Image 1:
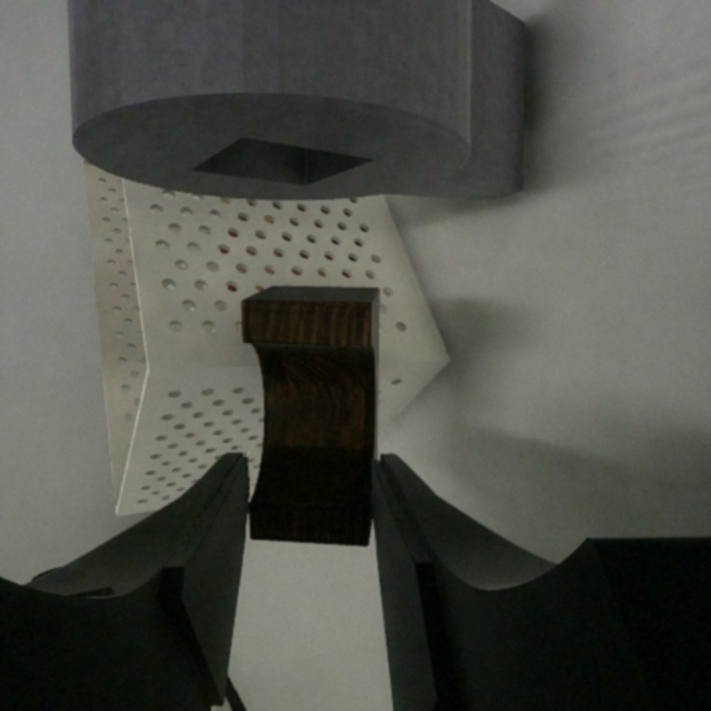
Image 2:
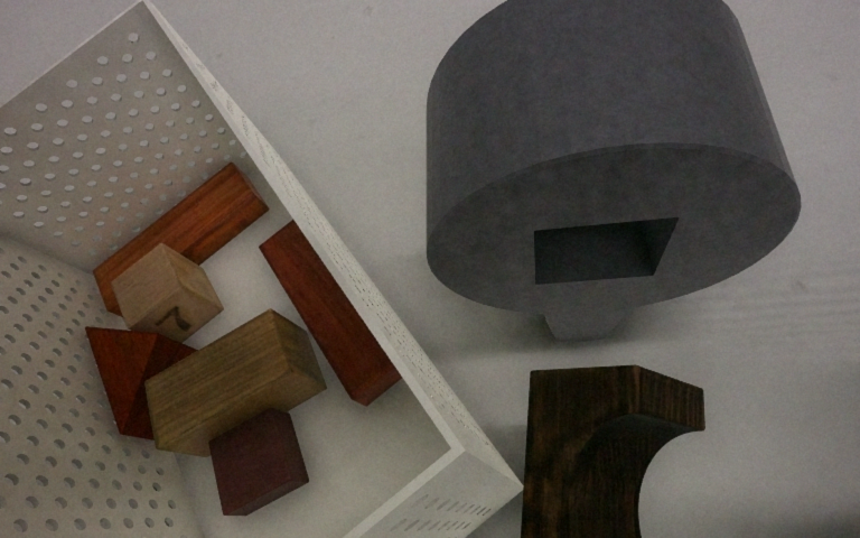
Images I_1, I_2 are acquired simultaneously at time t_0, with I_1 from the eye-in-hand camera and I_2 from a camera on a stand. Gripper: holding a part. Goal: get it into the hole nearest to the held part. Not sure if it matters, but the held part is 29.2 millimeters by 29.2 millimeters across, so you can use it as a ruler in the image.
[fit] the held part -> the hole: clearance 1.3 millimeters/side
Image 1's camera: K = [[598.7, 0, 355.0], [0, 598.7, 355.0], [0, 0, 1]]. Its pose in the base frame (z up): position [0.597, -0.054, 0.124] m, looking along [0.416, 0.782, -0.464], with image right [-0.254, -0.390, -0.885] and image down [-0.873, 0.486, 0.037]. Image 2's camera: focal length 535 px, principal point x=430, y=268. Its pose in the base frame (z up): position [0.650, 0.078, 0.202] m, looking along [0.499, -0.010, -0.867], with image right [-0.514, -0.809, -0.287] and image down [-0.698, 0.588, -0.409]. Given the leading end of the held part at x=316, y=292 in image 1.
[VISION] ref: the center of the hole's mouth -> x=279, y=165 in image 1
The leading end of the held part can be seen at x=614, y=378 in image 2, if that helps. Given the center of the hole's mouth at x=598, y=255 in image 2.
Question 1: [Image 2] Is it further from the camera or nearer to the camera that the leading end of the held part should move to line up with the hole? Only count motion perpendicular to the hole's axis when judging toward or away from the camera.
Nearer
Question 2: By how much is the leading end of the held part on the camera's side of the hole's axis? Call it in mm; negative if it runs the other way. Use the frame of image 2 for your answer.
-9.0
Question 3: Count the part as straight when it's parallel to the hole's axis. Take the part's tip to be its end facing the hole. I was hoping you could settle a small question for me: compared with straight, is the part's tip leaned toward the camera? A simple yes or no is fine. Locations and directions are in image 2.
Yes
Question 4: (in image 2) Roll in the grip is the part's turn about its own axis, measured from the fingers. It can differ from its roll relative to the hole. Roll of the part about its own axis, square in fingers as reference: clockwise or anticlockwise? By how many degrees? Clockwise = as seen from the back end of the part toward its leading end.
Anticlockwise, 9°
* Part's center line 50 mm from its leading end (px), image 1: x=318, y=483
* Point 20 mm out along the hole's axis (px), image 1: x=280, y=252
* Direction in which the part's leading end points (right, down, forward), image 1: [0.01, -0.97, -0.23]
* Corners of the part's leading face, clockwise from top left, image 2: x=529, y=369, x=637, y=363, x=704, y=388, x=598, y=389
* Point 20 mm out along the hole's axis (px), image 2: x=610, y=330
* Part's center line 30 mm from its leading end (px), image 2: x=614, y=512
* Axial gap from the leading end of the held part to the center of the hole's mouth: 29.3 mm
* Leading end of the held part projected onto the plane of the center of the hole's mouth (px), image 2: x=598, y=269
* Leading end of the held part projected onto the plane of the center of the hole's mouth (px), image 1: x=314, y=169
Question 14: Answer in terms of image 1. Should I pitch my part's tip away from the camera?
Yes.
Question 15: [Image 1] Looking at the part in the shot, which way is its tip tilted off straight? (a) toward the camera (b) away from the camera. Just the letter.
a
